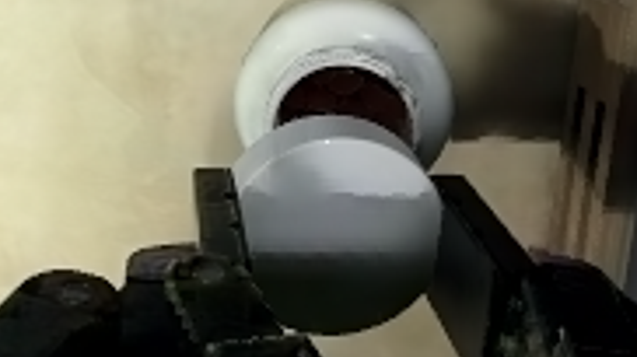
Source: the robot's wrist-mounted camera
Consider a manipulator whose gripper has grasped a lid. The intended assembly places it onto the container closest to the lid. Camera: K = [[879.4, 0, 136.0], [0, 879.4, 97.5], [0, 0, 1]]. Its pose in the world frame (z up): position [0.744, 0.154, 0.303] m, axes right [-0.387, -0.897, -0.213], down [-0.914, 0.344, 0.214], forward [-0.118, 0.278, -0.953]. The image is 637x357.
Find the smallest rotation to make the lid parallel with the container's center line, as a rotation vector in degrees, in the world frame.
[-8, 10, 0]
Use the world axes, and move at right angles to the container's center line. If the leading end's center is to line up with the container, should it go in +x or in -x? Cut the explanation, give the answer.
+x
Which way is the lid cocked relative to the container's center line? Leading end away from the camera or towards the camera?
towards
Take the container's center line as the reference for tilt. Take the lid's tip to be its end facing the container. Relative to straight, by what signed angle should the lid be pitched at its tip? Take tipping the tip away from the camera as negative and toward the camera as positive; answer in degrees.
-6.9°
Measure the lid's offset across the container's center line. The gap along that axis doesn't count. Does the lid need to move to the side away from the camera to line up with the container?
No
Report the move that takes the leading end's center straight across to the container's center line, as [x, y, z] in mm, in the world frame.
[3.6, -5.1, 0.0]
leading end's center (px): [324, 213]
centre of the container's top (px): [341, 131]
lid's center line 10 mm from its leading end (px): [334, 238]
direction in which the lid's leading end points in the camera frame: [0.02, -0.32, 0.95]
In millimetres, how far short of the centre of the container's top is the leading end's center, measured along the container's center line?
Hard to tell when looking along the axis: roughly 24 to 46 mm. A side view would help.
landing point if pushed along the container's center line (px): [326, 152]
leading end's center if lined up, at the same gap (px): [343, 187]
